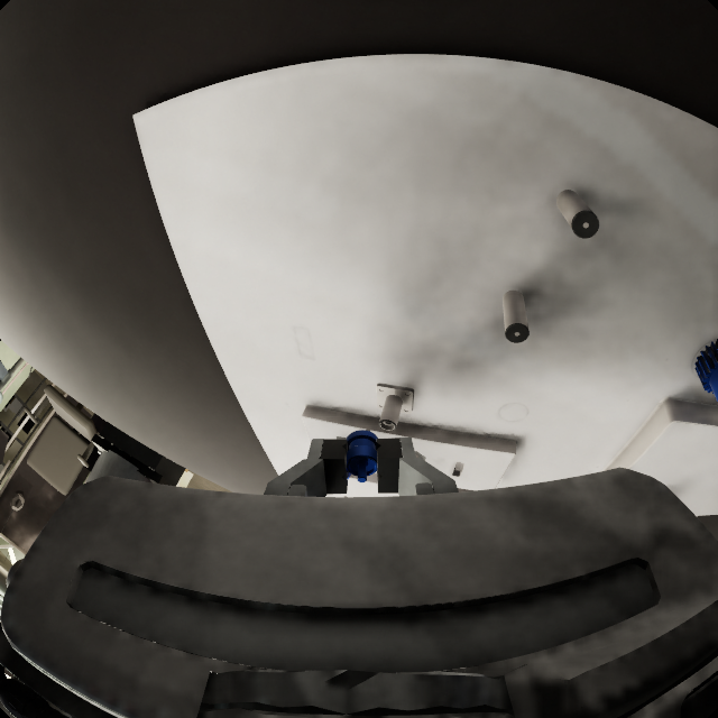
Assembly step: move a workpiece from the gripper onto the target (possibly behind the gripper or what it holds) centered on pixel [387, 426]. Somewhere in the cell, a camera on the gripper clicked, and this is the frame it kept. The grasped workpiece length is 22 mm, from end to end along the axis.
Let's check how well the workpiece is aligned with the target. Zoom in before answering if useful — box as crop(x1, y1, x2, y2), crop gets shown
crop(320, 390, 450, 520)
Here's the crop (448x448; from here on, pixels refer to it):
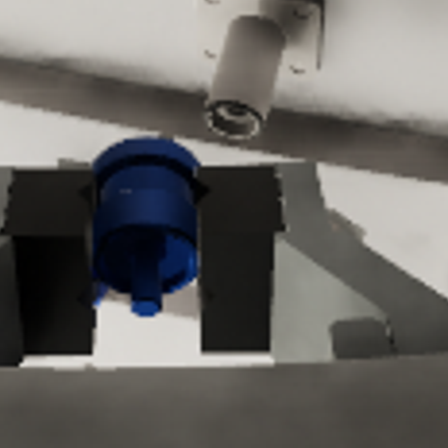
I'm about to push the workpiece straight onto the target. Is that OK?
No. Swing the workpiece's back end 13° left and 17° farther from the camera, pivoting on its leading end. Shift the workpiece 8.7 mm right and 1.3 mm closer to the camera. Then push it straight on.
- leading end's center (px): (146, 175)
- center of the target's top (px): (232, 122)
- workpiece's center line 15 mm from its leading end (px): (146, 263)
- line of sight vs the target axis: 57°
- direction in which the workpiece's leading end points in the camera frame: [0.01, -0.51, 0.86]
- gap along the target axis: 10.6 mm
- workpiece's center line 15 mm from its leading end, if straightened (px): (113, 277)
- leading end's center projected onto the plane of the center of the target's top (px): (167, 109)
